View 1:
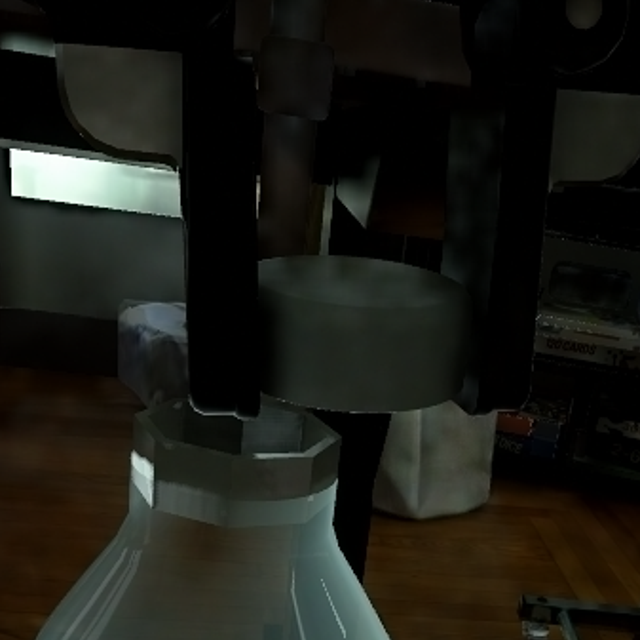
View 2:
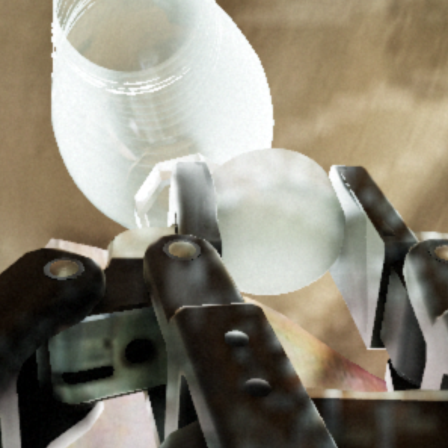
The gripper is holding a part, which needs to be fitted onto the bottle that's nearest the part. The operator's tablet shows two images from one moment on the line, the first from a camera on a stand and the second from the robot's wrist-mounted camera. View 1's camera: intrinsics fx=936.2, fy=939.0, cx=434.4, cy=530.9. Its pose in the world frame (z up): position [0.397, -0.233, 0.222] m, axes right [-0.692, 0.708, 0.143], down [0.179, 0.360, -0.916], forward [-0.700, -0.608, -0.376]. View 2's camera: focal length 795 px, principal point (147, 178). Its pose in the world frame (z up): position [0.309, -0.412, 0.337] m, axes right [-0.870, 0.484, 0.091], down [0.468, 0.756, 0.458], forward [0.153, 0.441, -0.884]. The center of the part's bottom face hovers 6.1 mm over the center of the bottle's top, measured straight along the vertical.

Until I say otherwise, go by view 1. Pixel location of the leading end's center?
(350, 372)
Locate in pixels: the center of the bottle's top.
(239, 424)
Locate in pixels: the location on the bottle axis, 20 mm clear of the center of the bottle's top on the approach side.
(251, 255)
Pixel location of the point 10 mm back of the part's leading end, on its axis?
(355, 295)
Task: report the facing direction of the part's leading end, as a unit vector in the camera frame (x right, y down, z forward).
[-0.10, 0.88, 0.46]
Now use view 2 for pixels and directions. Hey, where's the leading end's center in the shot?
(265, 208)
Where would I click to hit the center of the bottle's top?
(193, 220)
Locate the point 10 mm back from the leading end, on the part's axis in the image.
(272, 236)
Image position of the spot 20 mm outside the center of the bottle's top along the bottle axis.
(207, 271)
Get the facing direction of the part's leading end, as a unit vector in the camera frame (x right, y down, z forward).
[-0.03, -0.53, 0.85]
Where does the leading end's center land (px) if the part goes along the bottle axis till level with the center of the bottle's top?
(258, 194)
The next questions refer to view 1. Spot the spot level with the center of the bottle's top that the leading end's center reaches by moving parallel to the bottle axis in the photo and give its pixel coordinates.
(345, 417)
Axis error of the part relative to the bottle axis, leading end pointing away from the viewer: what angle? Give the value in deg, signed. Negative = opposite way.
+5
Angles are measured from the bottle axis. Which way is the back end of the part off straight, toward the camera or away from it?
Toward the camera, by 5°.
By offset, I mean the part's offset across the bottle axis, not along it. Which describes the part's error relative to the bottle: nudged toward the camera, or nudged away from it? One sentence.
It's nudged away from the camera.
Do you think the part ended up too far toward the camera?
No
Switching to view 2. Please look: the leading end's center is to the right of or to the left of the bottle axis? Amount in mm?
15.3 mm right
